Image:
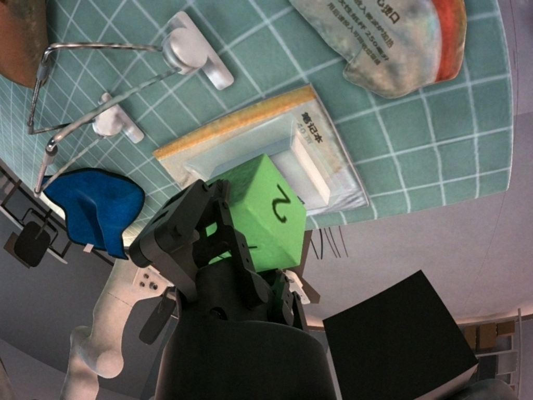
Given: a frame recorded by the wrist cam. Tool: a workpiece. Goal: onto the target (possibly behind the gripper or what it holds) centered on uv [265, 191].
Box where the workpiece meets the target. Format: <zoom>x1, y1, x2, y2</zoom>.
<zoom>130, 60, 350, 280</zoom>
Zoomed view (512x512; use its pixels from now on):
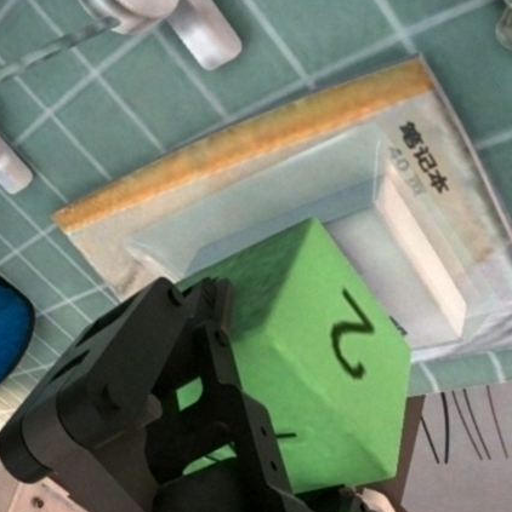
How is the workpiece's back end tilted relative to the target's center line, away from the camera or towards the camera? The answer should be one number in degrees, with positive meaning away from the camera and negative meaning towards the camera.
-14
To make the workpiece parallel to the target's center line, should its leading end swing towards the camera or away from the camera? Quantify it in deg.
14° towards
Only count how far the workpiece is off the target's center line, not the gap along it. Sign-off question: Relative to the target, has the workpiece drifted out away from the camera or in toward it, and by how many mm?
In toward the camera, 6 mm
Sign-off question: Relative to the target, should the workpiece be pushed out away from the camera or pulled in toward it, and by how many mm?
Out away from the camera, 6 mm
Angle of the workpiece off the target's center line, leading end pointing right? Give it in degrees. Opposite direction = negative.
-1
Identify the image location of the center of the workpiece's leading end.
(288,316)
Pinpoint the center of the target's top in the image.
(315,305)
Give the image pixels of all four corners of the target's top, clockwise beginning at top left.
(168,274), (376,193), (478,340), (276,378)
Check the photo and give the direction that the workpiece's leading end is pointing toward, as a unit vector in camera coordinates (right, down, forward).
[0.20, -0.61, 0.77]
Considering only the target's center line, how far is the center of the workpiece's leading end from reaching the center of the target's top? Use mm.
15 mm
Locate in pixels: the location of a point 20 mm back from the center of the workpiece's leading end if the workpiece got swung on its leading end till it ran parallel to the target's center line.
(272,357)
